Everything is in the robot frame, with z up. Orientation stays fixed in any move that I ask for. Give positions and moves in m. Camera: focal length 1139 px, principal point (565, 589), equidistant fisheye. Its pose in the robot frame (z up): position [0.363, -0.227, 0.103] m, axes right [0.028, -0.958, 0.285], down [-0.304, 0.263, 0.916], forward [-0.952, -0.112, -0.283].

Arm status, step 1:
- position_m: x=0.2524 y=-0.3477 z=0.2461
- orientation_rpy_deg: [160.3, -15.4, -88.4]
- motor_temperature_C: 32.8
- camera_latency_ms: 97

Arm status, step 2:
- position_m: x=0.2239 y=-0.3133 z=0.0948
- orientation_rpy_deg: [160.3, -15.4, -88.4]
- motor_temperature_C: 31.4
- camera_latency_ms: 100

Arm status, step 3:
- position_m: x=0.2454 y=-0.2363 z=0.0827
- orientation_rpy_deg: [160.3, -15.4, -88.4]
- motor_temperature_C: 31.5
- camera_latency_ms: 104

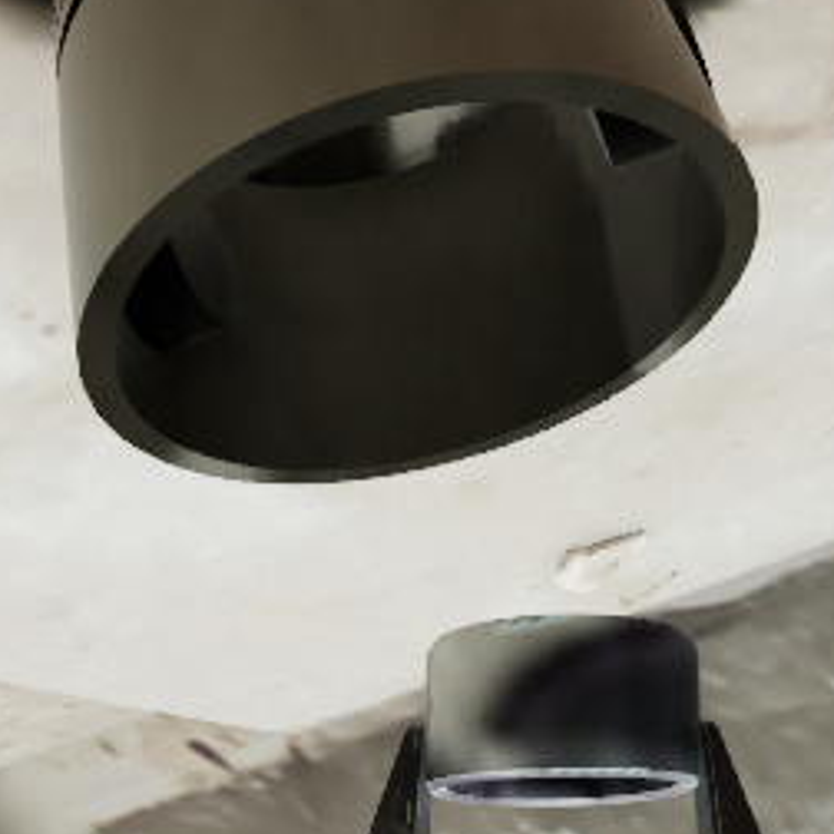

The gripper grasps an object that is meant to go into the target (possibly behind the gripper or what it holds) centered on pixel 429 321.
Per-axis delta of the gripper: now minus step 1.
x=-0.0070 y=0.1114 z=-0.1634

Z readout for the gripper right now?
0.0827

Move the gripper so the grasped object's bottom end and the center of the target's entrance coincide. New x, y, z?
x=0.2796 y=-0.2301 z=0.0596

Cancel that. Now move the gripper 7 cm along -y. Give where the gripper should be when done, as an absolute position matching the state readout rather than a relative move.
x=0.2454 y=-0.3063 z=0.0827
